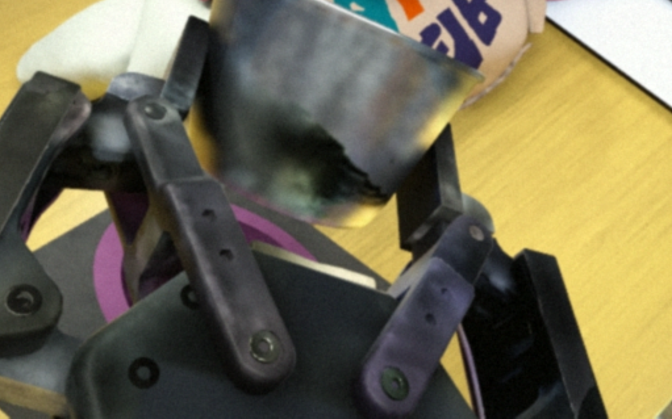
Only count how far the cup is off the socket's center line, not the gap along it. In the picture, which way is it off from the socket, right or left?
left

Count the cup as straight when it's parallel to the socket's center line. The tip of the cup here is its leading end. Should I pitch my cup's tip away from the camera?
Yes.

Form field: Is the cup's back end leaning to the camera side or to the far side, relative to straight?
The back end leans 17° to the far side.
